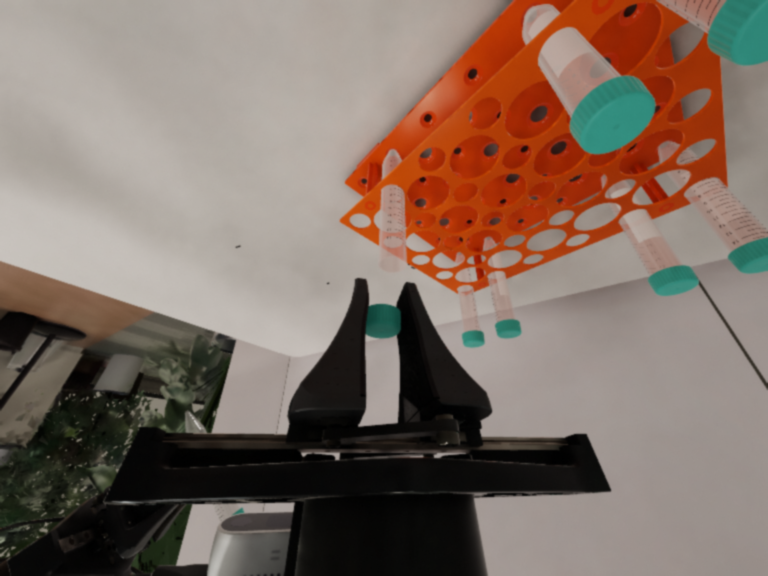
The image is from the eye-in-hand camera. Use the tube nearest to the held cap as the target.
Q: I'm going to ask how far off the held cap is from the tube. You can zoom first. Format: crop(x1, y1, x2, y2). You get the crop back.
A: crop(330, 240, 460, 370)
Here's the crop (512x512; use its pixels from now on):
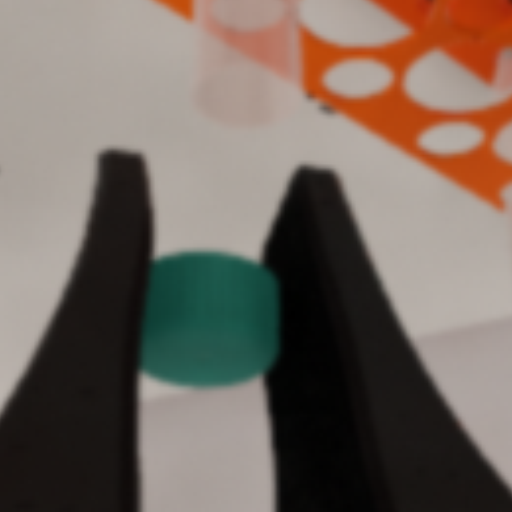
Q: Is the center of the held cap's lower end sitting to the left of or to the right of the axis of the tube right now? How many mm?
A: 5.4 mm left
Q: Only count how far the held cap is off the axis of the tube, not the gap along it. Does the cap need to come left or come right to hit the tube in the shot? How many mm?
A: Right, 5.4 mm
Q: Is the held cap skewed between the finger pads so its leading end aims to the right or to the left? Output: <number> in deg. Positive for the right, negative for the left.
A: 1
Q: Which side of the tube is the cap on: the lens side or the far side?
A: the far side
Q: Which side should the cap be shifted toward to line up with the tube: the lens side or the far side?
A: the lens side
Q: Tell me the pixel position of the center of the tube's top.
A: (245, 97)
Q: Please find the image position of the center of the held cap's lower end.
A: (203, 290)
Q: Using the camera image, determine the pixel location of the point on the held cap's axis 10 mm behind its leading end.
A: (202, 355)
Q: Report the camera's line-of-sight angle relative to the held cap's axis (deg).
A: 60
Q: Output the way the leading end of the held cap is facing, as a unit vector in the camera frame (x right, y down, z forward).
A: [0.00, -0.82, 0.57]
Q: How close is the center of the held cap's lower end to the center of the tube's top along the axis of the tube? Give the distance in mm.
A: 29.6 mm
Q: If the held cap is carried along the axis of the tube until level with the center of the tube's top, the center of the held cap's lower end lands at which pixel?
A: (209, 117)
